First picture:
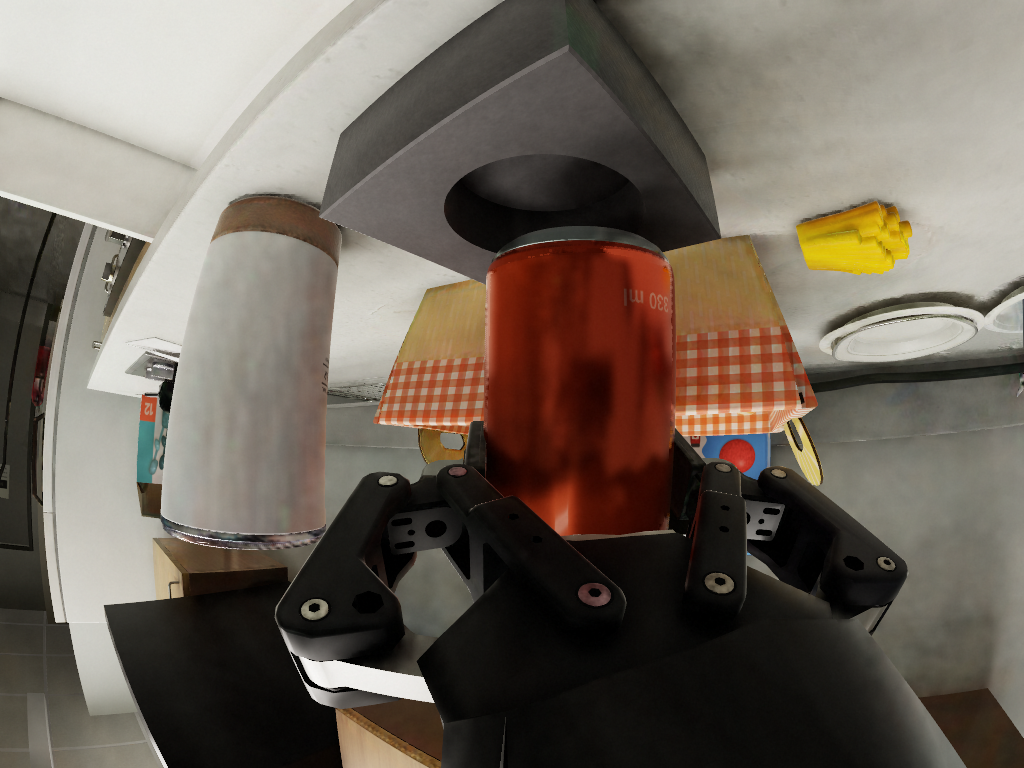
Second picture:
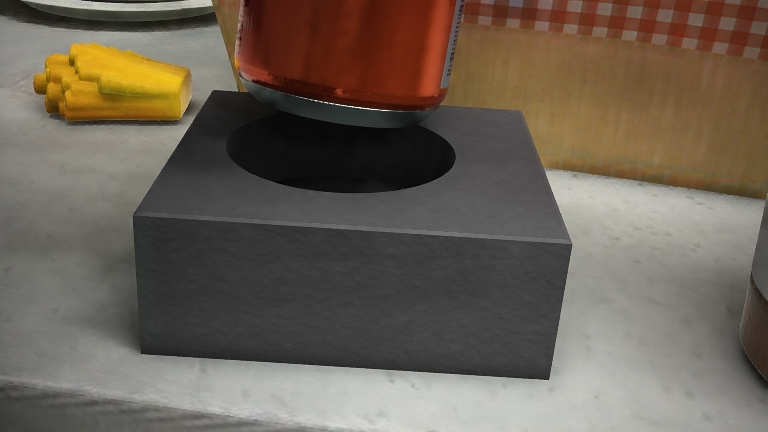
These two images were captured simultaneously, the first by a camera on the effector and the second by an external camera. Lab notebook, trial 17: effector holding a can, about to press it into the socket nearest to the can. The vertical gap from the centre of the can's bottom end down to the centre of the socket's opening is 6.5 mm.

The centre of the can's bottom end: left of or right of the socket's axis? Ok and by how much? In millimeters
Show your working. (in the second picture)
Leading end at (336, 107), socket at (341, 147)
Gap along the axis ≈ 6.5 mm
Pushed straight in, it lands at (335, 127)
Its miss has a component of 6.7 px left
Scale that way ≈ 3.28 px/mm
Offset = 6.7 / 3.28 = 2.0 mm
Answer: Left, 2.0 mm
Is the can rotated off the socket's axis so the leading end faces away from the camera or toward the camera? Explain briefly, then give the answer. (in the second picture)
Leading end at (336, 107)
30 mm back along its center line: (351, 9)
If it were straight, that would be at (341, 10)
The difference has a component of 3.0 px away from the camera
At about 0.73 px/mm, that's 3.0 / 0.73 = 4.1 mm
Its back end leans asin(4.1 / 30) = 8° that way, so its leading end points toward the camera
Answer: Toward
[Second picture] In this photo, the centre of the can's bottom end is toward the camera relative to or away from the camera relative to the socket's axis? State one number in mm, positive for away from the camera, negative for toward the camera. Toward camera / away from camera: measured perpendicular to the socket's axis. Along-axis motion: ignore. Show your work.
The second picture: leading end at (336, 107), socket at (341, 147)
The first picture: leading end at (579, 249), socket at (544, 216)
Let g be the gap along the axis, d the offset away from the second picture's camera, and s the offset to the right in the second picture
s ≈ -2.1 mm
In the second picture it looks 12.2 mm out along the axis: 0.93 g + 0.36 d = 12.2
In the first picture it looks 12.6 mm across the axis (right is positive): 0.64 d - 0.77 s = 12.6
Solving: g = 6.5 mm, d = 17.2 mm
Answer: 17.2
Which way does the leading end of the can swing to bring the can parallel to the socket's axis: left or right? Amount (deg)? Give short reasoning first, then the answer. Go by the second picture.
Leading end at (336, 107)
30 mm back along its center line: (351, 9)
If it were straight, that would be at (341, 10)
The difference has a component of 10.8 px right
At about 3.35 px/mm, that's 10.8 / 3.35 = 3.2 mm
Its back end leans asin(3.2 / 30) = 6° that way, so its leading end points left
Answer: Right, 6 deg
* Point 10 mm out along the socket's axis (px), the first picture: (544, 242)
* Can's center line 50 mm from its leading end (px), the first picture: (580, 390)
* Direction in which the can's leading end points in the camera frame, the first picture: [0.01, -1.00, 0.00]
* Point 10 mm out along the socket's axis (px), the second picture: (343, 115)
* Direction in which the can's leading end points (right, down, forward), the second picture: [-0.17, 0.94, 0.29]
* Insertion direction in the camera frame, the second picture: [-0.06, 0.90, 0.42]
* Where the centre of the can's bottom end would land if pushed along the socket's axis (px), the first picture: (579, 234)
